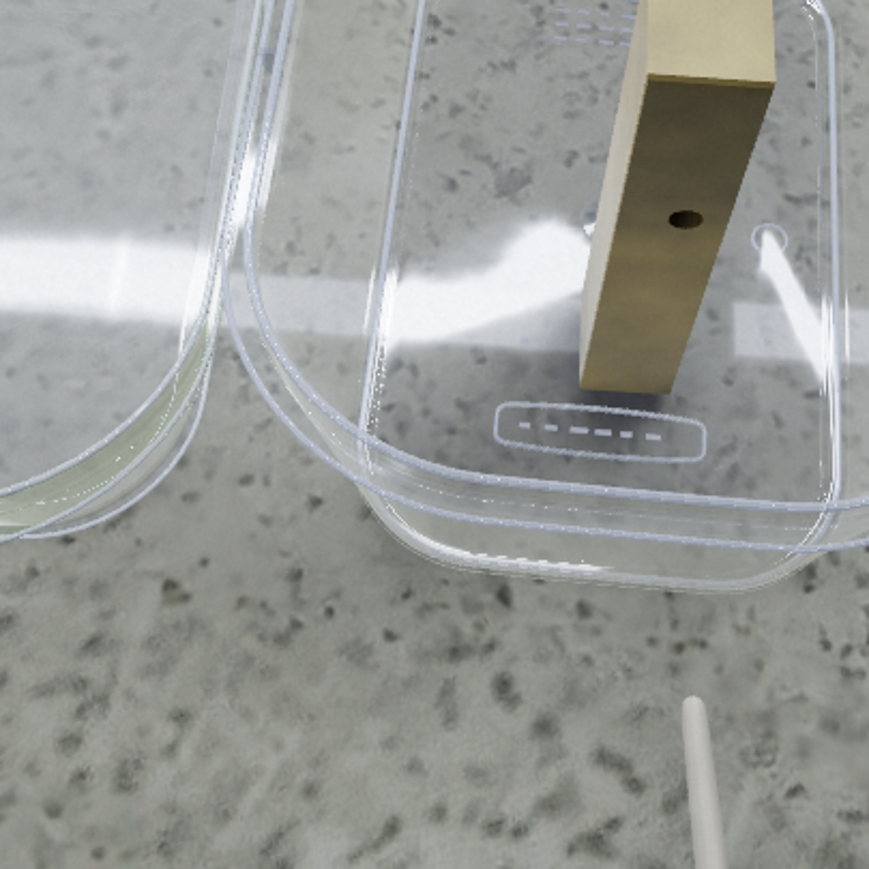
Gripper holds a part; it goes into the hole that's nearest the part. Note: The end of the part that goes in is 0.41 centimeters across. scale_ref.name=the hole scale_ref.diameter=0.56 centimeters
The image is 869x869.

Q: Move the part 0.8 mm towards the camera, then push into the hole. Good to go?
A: No. That move goes the wrong way. Swing the part's tail end 6.0 deg left and 6.3 deg towards the camera, pivoting on its leading end. Shift the part 0.8 mm away from the camera. Then guide it straight in.
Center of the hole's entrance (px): (685, 219)
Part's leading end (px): (692, 696)
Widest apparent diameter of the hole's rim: 35 px
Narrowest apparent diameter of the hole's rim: 18 px
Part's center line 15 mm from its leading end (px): (705, 810)
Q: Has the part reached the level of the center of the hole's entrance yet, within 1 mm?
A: No
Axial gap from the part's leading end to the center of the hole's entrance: 77.7 mm
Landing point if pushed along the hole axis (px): (686, 217)
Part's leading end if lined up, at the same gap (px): (691, 698)
